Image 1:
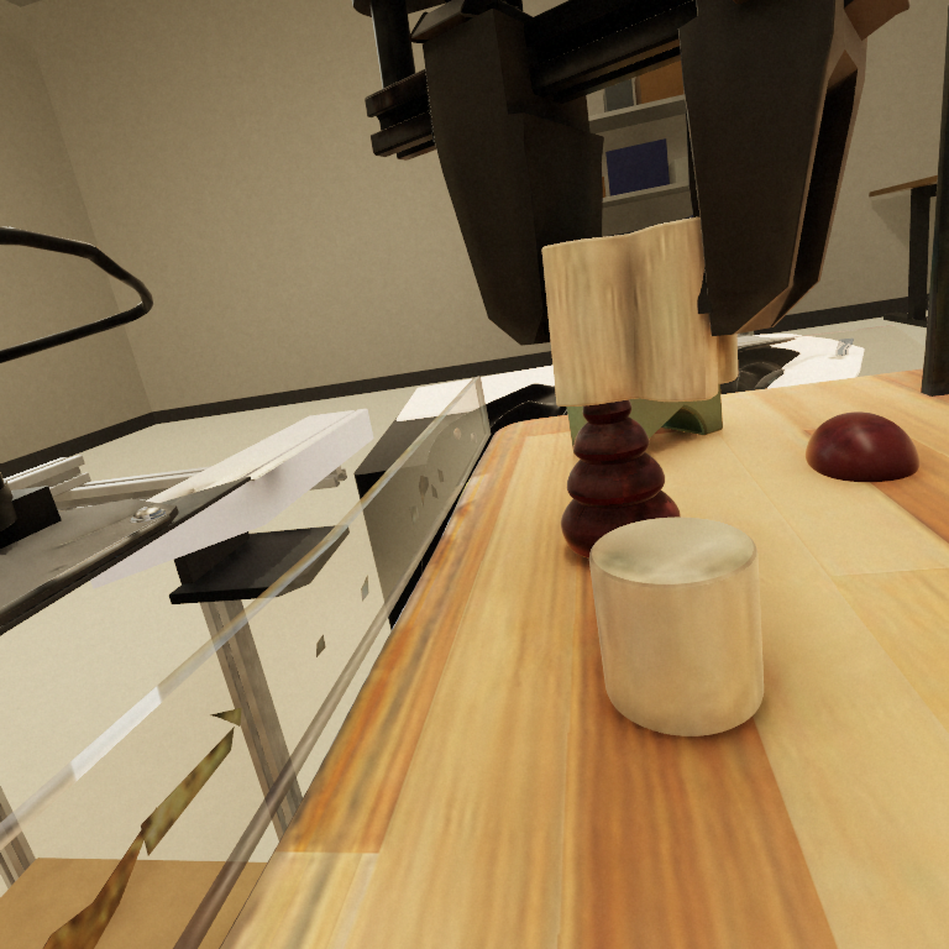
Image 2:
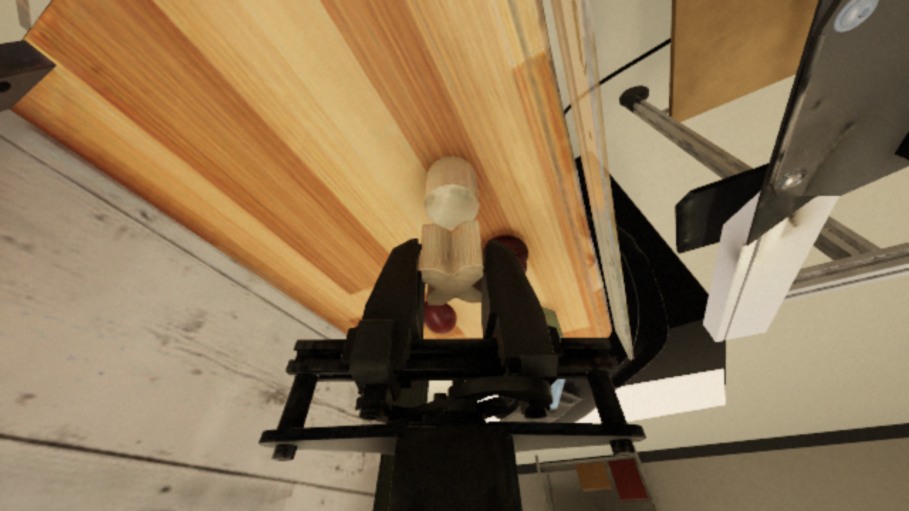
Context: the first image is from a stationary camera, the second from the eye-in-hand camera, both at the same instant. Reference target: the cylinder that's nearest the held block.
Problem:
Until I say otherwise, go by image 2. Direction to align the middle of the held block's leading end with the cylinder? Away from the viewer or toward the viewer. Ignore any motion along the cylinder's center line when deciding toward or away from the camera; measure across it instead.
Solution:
Away
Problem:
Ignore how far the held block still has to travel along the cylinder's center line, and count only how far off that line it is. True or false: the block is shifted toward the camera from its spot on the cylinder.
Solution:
True
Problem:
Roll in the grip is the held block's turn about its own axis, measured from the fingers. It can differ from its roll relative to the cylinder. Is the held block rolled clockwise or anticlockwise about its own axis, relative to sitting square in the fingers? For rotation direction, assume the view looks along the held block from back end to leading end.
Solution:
Anticlockwise
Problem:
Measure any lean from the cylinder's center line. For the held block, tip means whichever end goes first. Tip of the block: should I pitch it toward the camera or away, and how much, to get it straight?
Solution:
Away, 4°
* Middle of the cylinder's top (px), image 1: [669, 546]
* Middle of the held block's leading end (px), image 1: [650, 391]
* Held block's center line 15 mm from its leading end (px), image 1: [644, 298]
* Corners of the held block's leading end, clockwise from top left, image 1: [552, 407], [606, 384], [740, 376], [710, 400]
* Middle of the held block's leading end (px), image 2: [452, 242]
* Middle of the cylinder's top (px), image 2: [451, 208]
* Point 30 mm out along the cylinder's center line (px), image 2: [452, 246]
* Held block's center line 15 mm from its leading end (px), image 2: [453, 268]
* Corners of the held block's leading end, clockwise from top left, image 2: [421, 224], [478, 219], [480, 258], [431, 262]
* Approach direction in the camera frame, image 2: [-0.01, -0.70, 0.71]
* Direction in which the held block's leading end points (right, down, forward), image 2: [-0.01, -0.75, 0.66]
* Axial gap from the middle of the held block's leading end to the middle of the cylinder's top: 28.9 mm
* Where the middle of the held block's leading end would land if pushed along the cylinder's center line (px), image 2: [452, 205]
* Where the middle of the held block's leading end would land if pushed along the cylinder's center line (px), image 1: [664, 549]
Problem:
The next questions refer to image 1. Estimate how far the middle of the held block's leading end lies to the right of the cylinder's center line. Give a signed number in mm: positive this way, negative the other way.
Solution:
-0.9
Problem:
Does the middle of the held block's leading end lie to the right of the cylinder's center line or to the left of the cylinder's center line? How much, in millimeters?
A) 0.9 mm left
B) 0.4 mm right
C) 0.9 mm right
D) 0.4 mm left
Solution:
A
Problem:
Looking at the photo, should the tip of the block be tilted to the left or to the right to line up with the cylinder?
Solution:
To the right.
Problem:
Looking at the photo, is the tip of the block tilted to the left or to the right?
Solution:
To the left.
